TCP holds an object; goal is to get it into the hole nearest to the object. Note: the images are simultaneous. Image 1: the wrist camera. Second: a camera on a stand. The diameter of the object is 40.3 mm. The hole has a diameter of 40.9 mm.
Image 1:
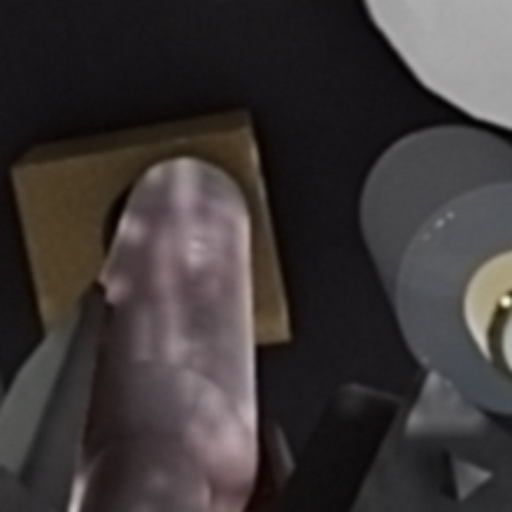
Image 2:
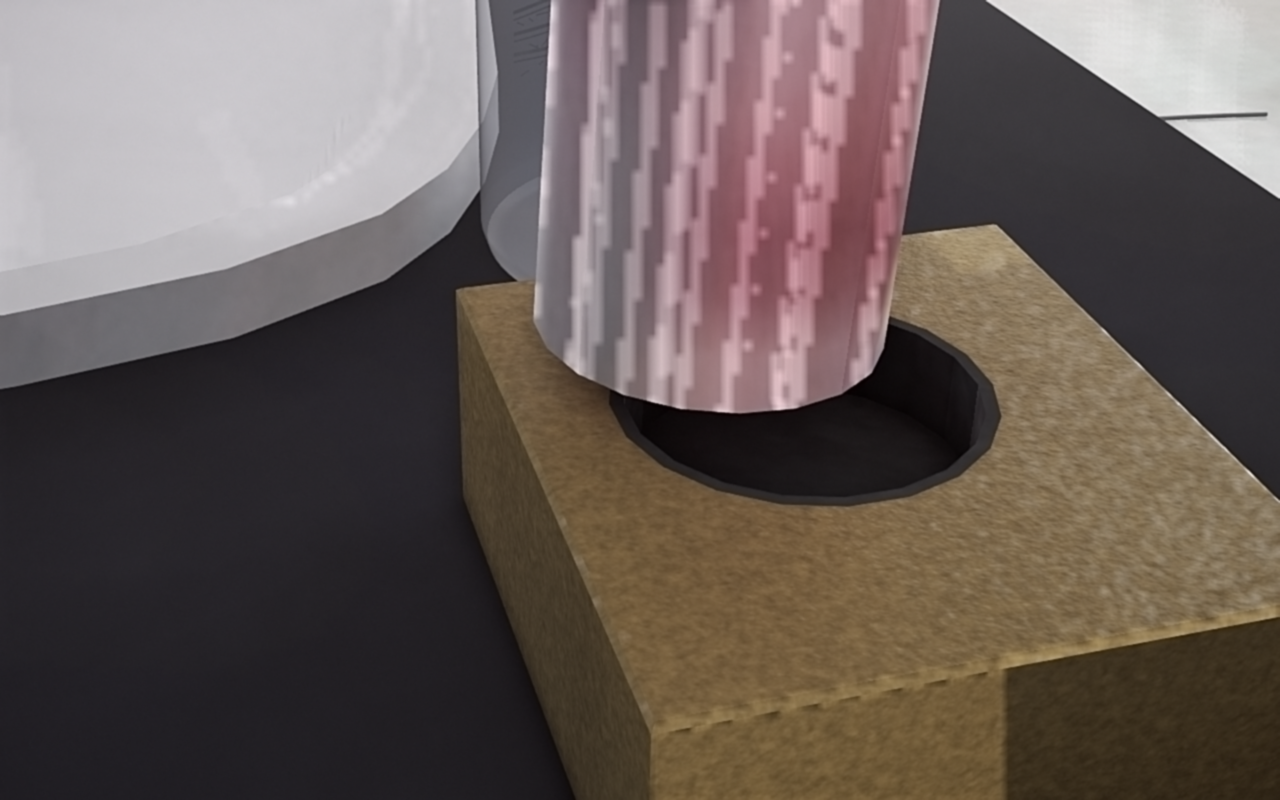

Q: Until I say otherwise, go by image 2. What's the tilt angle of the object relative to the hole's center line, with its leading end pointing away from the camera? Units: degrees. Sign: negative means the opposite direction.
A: -1
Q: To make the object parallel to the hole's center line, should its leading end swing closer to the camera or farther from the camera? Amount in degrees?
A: Farther, 1°
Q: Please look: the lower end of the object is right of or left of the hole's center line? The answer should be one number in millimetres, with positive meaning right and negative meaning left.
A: -11
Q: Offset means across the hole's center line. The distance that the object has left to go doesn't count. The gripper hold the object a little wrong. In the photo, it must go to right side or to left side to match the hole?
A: Right side
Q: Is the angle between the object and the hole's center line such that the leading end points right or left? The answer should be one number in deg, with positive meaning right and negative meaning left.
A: -3
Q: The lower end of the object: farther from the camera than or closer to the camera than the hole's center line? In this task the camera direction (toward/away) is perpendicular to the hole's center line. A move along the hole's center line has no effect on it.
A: Farther
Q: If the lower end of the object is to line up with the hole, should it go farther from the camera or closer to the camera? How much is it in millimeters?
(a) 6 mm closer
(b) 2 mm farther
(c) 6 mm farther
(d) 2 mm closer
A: a
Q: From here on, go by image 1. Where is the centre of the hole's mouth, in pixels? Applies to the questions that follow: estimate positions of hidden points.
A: [165, 239]
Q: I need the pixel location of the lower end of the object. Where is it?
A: [186, 216]
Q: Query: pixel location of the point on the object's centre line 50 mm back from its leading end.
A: [175, 291]
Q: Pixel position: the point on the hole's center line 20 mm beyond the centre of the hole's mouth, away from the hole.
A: [159, 263]
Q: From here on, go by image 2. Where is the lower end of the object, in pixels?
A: [708, 321]
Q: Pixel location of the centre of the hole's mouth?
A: [803, 393]
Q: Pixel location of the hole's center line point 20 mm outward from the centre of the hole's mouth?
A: [816, 237]
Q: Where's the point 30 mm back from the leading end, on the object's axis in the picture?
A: [734, 76]
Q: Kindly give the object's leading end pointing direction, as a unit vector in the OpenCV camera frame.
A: [-0.08, 0.86, 0.51]
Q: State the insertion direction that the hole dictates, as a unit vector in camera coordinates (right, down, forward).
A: [-0.02, 0.85, 0.53]
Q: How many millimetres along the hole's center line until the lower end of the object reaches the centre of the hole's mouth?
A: 5 mm
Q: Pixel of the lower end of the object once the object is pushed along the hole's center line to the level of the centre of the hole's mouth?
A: [706, 361]
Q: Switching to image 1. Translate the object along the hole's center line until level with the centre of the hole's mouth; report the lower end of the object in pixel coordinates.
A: [188, 211]
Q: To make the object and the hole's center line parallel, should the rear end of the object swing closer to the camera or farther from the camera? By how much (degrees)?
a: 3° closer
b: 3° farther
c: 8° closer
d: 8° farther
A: a
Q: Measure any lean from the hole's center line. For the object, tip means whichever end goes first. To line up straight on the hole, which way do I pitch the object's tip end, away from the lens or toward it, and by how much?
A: Away from the lens, 3°
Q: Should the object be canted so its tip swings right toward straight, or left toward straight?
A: Right
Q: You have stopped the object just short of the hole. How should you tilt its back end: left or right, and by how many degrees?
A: Left, 2°
